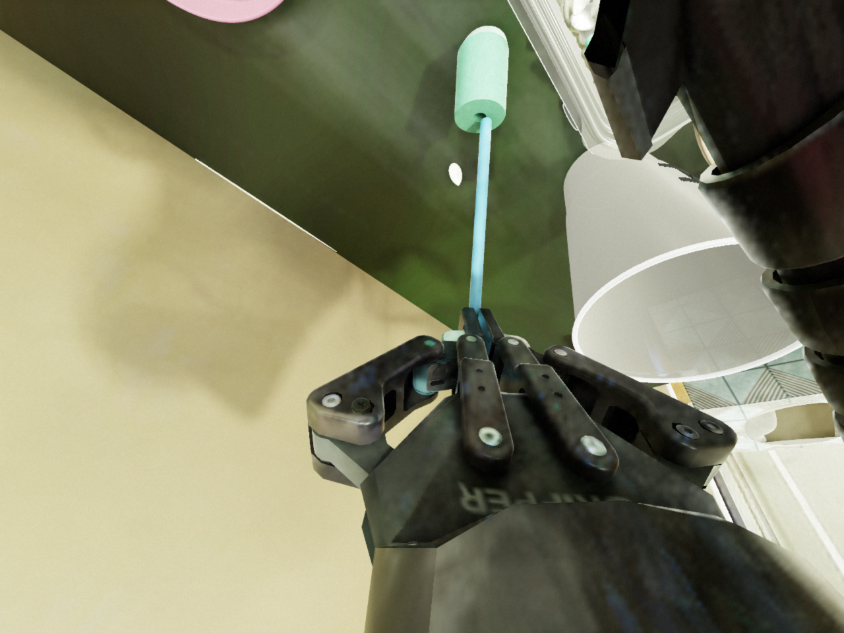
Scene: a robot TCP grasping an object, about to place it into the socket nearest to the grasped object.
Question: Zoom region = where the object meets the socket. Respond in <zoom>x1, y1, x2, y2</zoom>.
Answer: <zoom>440, 100, 540, 200</zoom>
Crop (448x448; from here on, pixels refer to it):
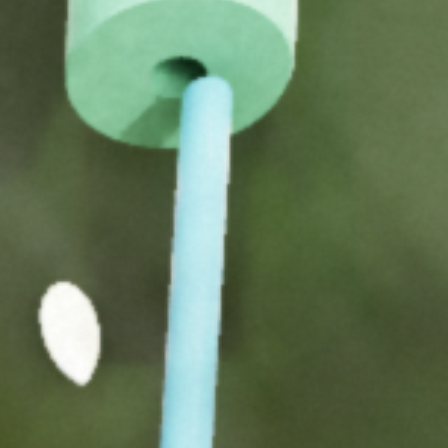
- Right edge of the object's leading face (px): (232, 89)
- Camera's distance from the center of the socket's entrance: 22.1 cm
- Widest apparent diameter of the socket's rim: 61 px
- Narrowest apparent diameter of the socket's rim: 41 px
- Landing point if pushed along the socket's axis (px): (208, 75)
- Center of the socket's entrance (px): (177, 77)
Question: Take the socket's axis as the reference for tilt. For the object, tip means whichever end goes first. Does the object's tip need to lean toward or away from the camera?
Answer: It needs to lean toward the camera.
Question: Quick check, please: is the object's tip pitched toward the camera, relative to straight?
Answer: No
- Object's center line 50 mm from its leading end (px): (186, 437)
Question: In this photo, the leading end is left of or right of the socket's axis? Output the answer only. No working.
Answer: Right
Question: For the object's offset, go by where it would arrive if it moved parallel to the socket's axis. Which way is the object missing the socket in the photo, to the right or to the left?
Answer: It's missing it to the right.
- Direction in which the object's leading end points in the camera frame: [0.08, -0.99, 0.10]
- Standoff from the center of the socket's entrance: 0.0021 m
